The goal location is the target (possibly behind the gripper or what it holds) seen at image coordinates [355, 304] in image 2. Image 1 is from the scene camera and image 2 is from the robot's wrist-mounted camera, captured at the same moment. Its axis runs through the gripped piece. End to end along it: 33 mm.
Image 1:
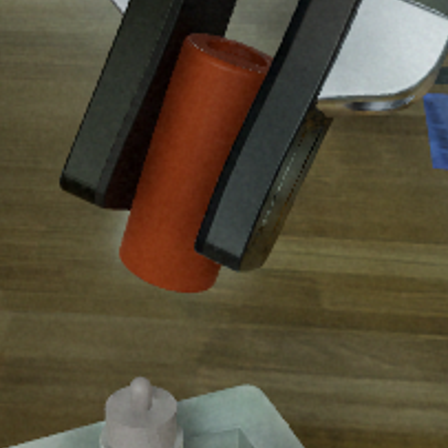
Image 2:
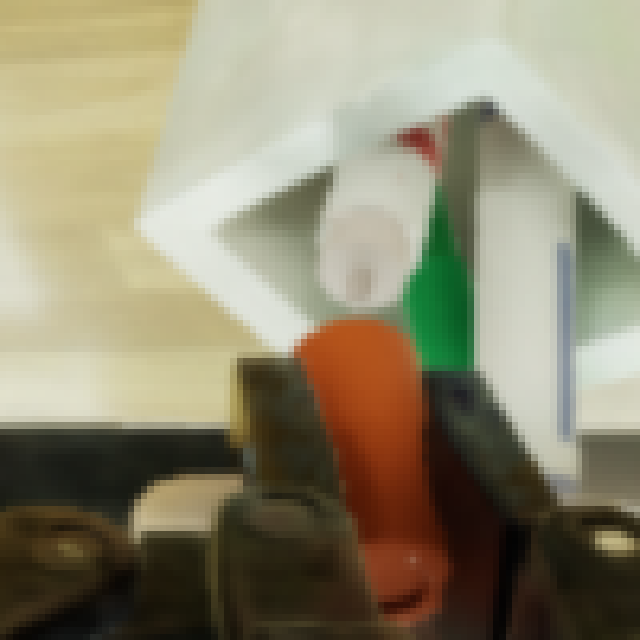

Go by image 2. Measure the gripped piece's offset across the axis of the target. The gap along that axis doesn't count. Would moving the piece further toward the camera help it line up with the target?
No
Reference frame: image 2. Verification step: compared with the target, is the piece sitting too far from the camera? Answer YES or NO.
NO
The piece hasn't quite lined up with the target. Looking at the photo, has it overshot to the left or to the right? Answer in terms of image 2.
It has overshot to the right.
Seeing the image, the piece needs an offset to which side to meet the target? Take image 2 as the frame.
The left
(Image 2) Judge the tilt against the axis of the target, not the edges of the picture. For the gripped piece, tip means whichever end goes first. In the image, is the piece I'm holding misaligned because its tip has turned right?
No
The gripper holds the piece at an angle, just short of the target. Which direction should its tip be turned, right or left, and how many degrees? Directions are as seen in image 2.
Right, 13 degrees
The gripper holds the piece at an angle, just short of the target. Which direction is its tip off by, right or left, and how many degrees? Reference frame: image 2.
Left, 13 degrees
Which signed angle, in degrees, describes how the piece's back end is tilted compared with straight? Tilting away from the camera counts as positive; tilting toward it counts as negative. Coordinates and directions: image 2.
-13°
